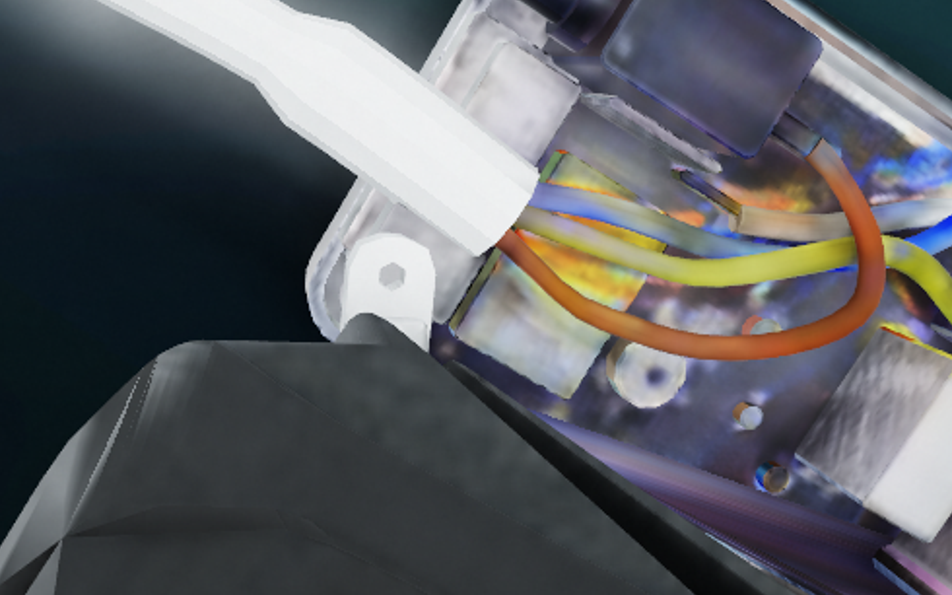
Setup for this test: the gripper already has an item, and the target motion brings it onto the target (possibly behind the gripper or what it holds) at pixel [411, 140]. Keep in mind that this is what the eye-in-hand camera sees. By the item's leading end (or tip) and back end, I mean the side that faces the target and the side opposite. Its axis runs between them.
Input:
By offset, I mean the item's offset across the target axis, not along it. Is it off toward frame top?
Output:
No

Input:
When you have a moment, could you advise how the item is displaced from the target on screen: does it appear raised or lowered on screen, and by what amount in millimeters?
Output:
Lowered, 17.8 mm

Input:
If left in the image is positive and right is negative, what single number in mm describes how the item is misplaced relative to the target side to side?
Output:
+4.7 mm

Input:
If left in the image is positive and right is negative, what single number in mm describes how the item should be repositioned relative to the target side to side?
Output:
-4.7 mm

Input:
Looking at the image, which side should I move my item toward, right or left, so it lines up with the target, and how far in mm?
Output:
Right, 4.7 mm
